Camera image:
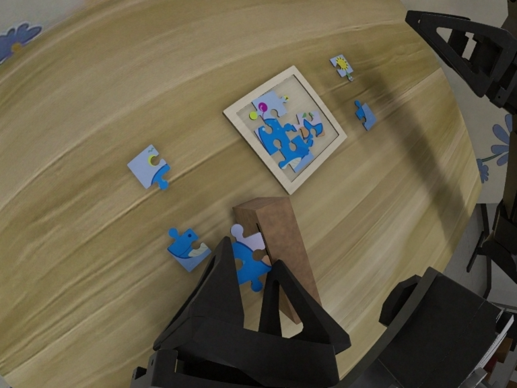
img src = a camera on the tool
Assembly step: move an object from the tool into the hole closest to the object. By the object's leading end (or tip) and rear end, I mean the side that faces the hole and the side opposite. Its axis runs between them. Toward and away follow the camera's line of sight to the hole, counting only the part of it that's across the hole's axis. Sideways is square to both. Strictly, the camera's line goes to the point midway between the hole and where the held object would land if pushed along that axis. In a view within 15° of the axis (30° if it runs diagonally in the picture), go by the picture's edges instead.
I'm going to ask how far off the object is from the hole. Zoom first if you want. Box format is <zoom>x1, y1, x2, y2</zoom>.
<zoom>180, 170, 340, 330</zoom>
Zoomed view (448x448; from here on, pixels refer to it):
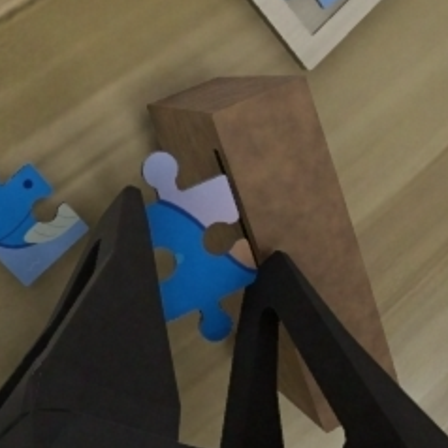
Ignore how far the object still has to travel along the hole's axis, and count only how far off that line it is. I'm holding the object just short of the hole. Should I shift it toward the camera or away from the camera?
I should shift it away from the camera.
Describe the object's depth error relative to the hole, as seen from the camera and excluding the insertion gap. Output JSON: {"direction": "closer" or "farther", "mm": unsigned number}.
{"direction": "closer", "mm": 10.2}
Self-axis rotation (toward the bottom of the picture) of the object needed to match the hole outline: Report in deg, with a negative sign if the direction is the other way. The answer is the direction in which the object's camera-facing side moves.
0
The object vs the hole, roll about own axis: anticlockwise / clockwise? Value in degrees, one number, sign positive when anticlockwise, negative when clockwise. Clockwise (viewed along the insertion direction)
0
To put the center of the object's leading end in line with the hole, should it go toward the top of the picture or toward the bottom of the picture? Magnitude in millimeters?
Down, 4.1 mm
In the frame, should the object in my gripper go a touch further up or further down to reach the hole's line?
down
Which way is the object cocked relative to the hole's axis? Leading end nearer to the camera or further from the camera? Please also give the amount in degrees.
Further, 1°
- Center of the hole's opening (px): (248, 241)
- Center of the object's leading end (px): (241, 227)
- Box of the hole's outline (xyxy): [212, 148, 280, 325]
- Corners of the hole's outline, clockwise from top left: (212, 148), (217, 150), (280, 325), (275, 321)
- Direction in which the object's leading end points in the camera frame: [0.88, -0.32, 0.35]
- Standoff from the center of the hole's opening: 2.9 mm
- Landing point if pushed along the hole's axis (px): (251, 222)
